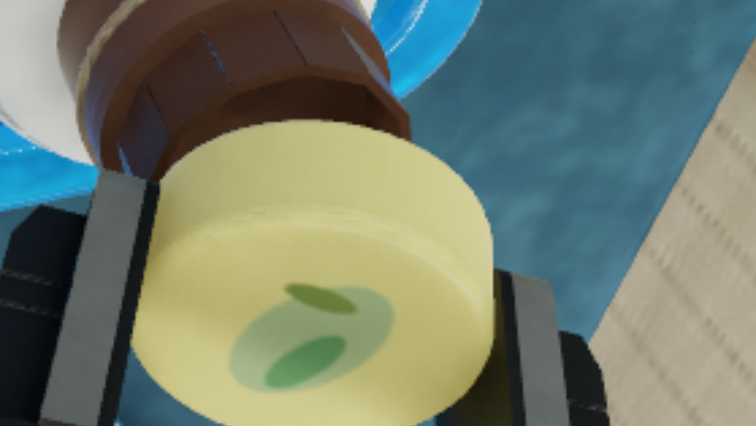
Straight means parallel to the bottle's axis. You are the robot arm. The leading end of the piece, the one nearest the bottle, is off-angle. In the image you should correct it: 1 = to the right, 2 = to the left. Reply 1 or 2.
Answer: 2
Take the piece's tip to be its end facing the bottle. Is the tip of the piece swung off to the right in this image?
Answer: Yes.
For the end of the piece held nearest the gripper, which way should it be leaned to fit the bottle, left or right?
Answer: right
